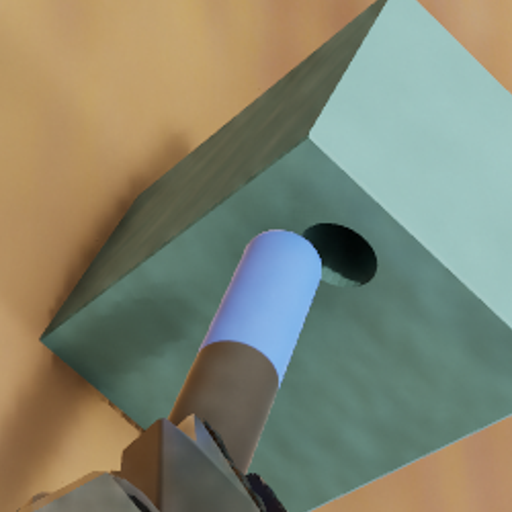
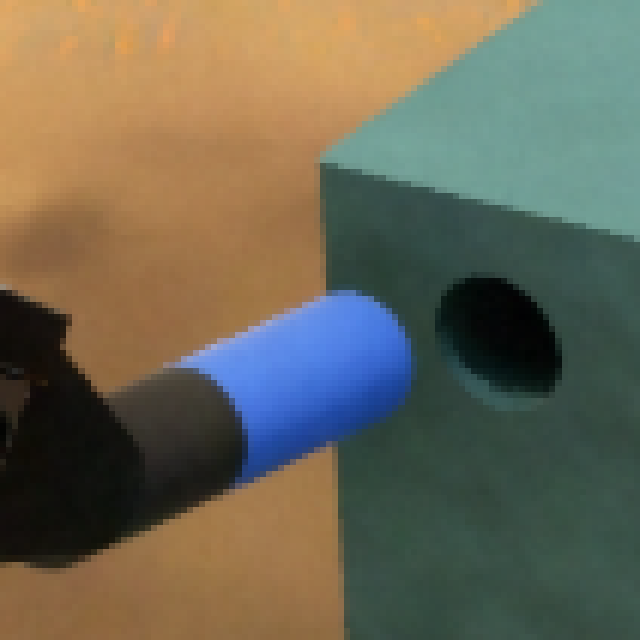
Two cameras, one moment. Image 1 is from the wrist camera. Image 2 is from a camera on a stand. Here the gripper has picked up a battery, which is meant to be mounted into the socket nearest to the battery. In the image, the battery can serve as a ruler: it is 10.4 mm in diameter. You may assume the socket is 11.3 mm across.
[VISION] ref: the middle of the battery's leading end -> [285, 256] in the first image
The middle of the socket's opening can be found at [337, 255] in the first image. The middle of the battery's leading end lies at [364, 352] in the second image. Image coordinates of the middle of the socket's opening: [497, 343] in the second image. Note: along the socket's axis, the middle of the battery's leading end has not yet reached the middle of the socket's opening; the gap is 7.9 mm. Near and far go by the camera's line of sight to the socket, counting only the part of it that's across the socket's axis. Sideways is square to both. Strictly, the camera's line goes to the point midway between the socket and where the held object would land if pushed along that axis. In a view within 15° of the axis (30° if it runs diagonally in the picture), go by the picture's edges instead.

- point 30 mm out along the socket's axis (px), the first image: [255, 413]
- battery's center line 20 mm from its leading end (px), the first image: [245, 352]
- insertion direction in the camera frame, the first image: [0.35, -0.63, 0.69]
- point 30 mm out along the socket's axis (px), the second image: [278, 506]
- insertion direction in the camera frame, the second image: [0.61, -0.37, 0.70]
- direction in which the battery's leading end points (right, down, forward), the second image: [0.60, -0.22, 0.77]
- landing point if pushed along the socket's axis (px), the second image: [421, 311]
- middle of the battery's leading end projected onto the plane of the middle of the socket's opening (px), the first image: [306, 218]

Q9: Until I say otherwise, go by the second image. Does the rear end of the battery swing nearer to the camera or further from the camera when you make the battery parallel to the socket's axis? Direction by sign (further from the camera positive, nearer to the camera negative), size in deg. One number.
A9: +7.1

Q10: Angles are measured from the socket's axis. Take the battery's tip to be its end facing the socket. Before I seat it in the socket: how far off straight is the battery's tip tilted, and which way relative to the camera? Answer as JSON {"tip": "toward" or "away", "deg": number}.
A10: {"tip": "away", "deg": 7.1}

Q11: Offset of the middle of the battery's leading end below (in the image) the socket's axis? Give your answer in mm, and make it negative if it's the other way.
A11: -5.4

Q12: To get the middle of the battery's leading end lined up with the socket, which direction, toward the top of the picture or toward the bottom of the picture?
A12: down

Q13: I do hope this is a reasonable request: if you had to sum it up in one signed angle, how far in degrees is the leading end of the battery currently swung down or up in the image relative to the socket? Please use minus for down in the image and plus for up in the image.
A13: -6.7°

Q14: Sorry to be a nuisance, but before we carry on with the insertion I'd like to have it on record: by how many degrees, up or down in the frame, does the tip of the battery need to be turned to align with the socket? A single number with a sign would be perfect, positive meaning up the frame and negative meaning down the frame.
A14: +6.7°

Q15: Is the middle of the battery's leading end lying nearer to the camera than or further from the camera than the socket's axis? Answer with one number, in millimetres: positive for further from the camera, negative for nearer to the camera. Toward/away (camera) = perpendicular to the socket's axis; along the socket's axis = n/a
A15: +4.3

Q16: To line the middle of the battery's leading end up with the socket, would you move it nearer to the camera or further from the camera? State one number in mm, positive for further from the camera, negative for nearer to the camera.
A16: -4.3

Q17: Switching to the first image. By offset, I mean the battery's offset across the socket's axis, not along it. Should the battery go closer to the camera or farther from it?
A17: Farther

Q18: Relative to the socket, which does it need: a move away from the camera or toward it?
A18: away
